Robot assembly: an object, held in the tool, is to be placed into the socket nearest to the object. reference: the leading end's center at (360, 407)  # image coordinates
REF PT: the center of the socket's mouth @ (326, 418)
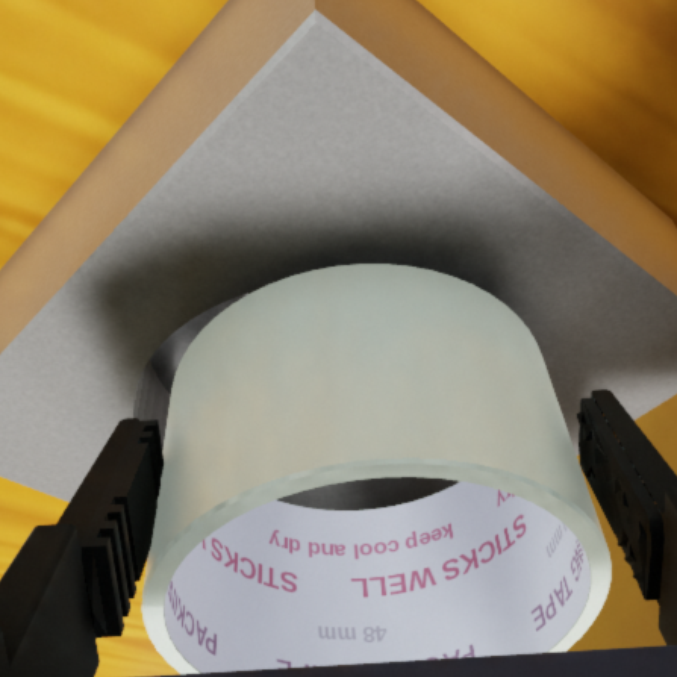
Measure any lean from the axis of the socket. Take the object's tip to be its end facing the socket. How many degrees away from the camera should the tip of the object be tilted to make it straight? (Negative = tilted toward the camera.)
-3.0°
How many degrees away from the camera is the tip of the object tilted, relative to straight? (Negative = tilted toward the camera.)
3.0°
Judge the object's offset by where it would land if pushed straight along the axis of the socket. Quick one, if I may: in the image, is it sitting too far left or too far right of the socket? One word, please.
right
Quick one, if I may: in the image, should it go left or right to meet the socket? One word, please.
left
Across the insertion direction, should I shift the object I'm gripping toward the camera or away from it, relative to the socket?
I should shift it away from the camera.
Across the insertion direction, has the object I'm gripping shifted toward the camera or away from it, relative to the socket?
It has shifted toward the camera.
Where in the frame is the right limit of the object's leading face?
(544, 392)
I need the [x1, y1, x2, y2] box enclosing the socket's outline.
[134, 280, 512, 522]
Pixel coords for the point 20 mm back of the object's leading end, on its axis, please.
(367, 481)
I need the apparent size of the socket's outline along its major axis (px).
380
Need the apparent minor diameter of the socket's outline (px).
241
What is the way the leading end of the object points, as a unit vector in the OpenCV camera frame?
[-0.07, -0.58, 0.81]
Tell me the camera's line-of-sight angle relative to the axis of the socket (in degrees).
52.2
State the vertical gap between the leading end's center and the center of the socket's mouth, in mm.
4.7
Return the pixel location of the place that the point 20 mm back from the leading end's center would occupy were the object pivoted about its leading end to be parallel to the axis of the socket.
(367, 484)
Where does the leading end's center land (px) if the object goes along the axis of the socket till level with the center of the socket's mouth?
(358, 390)
